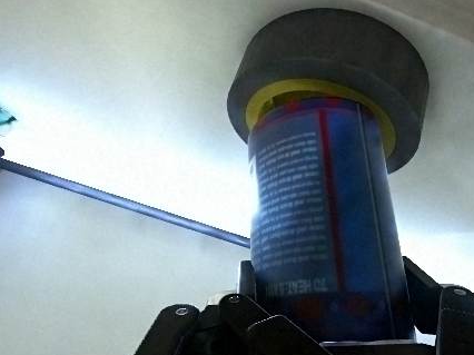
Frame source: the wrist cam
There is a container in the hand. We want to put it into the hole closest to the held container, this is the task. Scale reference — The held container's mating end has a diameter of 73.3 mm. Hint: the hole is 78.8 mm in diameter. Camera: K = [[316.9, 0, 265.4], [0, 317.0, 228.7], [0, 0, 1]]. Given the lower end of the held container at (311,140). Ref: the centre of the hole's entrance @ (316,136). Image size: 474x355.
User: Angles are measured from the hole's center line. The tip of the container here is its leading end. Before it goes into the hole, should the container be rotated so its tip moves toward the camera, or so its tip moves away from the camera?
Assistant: It should be rotated so its tip moves toward the camera.
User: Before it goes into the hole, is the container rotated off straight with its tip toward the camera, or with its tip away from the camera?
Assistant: It's rotated with its tip away from the camera.
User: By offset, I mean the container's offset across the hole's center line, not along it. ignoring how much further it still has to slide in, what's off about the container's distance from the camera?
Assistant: it's too close
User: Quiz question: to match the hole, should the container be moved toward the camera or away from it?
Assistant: Away from it
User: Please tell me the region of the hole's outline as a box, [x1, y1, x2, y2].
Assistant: [257, 90, 380, 169]
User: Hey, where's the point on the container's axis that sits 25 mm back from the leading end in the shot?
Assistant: (315,179)
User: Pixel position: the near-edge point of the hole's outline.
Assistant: (329,93)
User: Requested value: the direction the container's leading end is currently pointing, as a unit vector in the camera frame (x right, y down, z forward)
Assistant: [-0.04, -0.95, 0.31]
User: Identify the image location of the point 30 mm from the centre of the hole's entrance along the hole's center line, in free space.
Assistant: (304,177)
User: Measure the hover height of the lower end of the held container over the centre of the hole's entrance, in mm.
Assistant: 14.6
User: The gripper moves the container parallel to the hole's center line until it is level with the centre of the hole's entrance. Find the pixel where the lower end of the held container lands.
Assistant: (317,119)
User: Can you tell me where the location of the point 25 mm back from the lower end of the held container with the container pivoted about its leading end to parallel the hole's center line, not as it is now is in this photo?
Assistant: (300,178)
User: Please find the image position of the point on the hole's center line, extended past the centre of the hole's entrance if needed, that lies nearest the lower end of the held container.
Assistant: (310,155)
